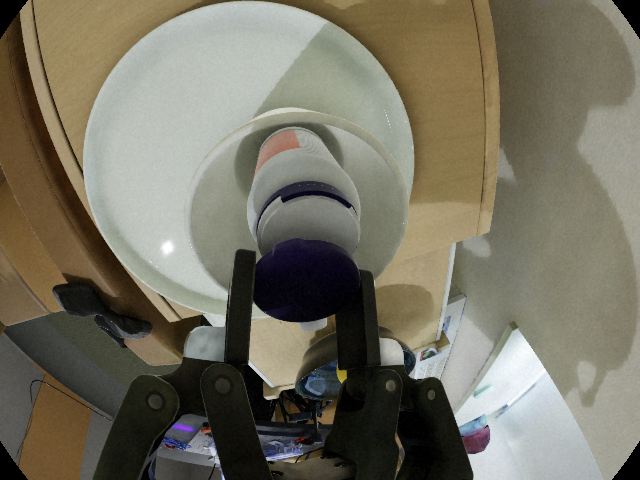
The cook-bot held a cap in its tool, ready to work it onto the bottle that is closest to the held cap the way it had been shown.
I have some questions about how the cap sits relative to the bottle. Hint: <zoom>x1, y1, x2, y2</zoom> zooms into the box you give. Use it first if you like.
<zoom>200, 140, 400, 340</zoom>
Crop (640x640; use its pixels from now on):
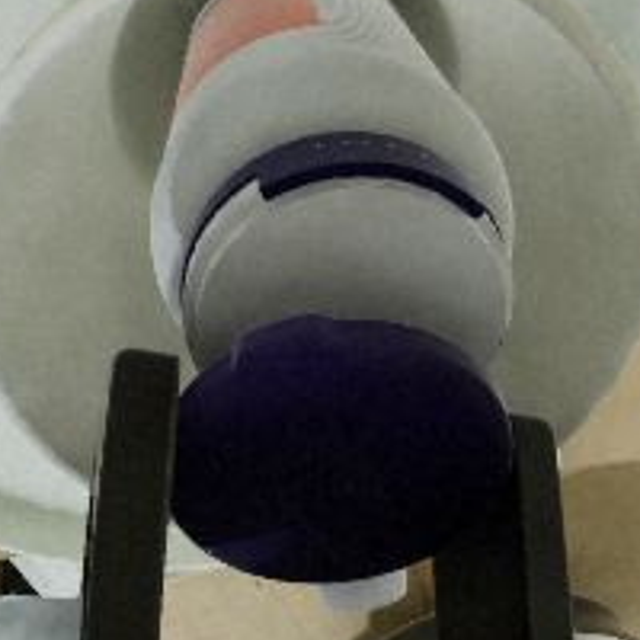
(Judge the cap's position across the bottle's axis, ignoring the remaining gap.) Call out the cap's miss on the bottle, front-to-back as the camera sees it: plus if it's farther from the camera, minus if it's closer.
+10 mm
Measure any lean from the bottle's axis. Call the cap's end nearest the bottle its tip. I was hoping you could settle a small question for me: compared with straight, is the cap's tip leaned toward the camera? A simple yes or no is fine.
Yes
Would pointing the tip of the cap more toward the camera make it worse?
Yes
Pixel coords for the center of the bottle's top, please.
(354, 331)
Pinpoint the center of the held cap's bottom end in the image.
(334, 451)
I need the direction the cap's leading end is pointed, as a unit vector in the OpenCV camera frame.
[-0.16, -0.61, 0.78]
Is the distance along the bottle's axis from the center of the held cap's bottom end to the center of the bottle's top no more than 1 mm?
No
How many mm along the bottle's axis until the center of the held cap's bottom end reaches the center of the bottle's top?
8 mm
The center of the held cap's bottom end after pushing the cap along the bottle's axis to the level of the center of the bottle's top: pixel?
(327, 405)
